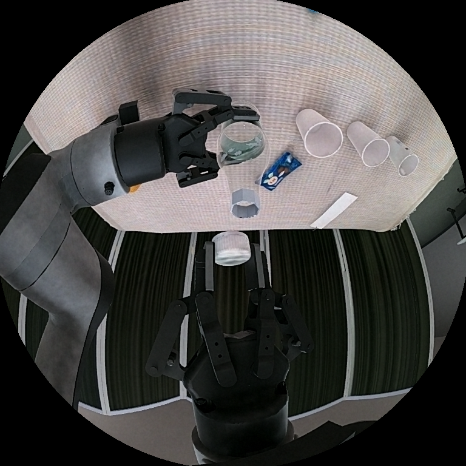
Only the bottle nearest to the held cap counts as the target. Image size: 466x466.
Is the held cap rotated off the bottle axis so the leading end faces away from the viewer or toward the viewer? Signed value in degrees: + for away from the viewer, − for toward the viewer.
4
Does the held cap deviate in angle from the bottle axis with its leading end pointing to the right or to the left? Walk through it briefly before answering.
Leading end at [230, 241]
10 mm back along its center line: [231, 251]
If it were straight, that would be at [229, 251]
The difference has a component of 1.5 px to the right
At about 1.21 px/mm, that's 1.5 / 1.21 = 1.2 mm
Its back end leans asin(1.2 / 10) = 7° that way, so its leading end points to the left
So: left
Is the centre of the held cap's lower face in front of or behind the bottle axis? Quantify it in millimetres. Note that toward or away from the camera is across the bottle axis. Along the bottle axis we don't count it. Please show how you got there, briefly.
Leading end at [230, 241], bottle at [245, 210]
Gap along the axis ≈ 21.8 mm
Pushed straight on, it lands at [230, 219]
Its miss has a component of 9.6 px away from the viewer
Scale that way ≈ 0.65 px/mm
Offset = 9.6 / 0.65 = 14.8 mm
So: behind, 14.8 mm
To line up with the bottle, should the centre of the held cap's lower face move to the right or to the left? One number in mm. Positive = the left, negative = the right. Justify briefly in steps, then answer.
Leading end at [230, 241], bottle at [245, 210]
Gap along the axis ≈ 21.8 mm
Pushed straight on, it lands at [230, 219]
Its miss has a component of 14.2 px to the left
Scale that way ≈ 1.14 px/mm
Offset = 14.2 / 1.14 = 12.5 mm
So: -12.5
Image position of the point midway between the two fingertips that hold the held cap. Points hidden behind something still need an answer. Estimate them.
[230, 253]
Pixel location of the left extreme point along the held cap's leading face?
[211, 242]
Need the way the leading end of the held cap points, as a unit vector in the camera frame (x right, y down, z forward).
[-0.10, -0.83, 0.54]
